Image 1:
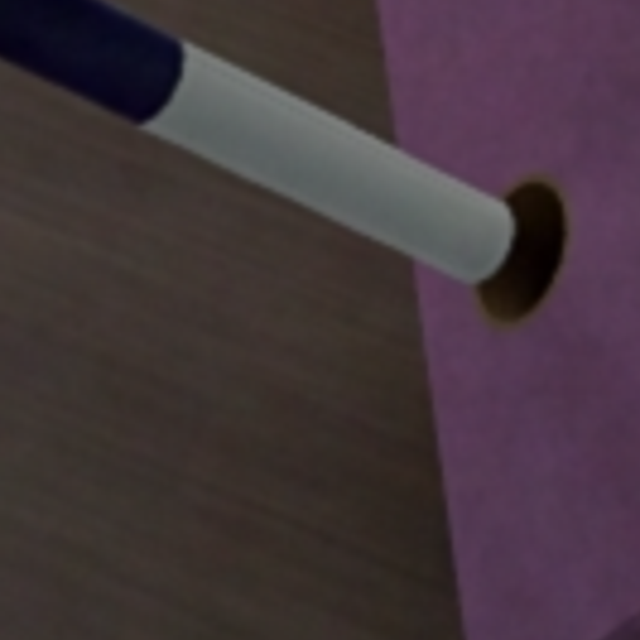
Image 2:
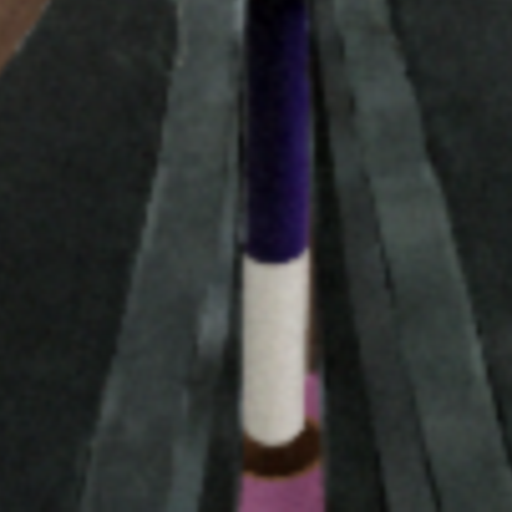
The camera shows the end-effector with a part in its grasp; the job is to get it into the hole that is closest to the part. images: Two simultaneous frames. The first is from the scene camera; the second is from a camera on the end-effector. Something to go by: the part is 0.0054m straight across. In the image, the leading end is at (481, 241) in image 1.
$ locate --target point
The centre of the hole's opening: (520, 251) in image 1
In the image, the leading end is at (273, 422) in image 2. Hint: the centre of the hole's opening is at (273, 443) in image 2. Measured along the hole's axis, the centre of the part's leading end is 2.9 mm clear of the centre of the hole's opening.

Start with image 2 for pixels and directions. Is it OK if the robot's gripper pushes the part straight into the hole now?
Not yet. Swing the part's back end 8° farther from the camera, pivoting on its leading end. Then push it straight in.
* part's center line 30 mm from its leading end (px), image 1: (97, 51)
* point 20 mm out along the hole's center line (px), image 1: (250, 162)
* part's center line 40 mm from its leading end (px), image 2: (274, 120)
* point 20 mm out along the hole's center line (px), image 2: (273, 291)
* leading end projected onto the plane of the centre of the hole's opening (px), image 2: (273, 442)
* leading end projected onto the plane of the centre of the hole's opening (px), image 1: (518, 253)
